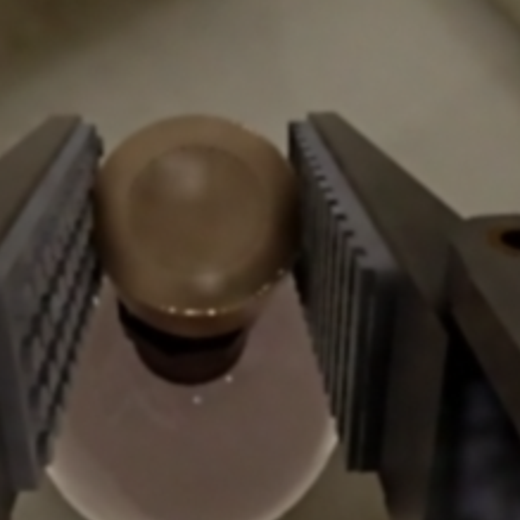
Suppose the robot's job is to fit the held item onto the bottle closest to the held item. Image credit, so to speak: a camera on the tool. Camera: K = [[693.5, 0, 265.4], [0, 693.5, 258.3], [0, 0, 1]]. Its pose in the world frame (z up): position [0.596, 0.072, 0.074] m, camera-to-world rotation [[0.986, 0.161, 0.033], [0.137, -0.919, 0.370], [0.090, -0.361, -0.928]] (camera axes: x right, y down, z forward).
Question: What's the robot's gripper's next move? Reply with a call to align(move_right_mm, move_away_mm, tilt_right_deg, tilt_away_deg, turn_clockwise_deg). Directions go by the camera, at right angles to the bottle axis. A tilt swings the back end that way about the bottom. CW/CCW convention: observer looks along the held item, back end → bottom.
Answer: align(-1.8, -4.9, 1, 3, 0)

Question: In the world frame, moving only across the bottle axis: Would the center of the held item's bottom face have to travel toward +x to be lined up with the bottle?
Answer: no

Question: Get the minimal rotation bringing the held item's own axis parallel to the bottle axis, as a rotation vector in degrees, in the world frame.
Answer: [-3, 1, 0]

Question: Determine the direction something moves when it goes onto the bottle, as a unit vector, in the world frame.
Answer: [0.00, 0.00, -1.00]

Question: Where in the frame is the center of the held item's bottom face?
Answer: (199, 244)

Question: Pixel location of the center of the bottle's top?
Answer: (188, 282)

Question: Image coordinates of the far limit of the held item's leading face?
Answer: (198, 157)

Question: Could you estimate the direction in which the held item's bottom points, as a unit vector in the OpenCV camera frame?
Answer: [-0.07, 0.31, 0.95]

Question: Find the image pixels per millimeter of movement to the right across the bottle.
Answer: 6.5

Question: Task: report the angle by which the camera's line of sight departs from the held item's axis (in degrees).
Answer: 19°

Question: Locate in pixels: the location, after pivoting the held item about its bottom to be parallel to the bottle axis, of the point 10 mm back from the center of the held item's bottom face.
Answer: (199, 217)

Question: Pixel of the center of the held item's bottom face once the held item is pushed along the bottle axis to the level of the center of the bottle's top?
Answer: (199, 252)
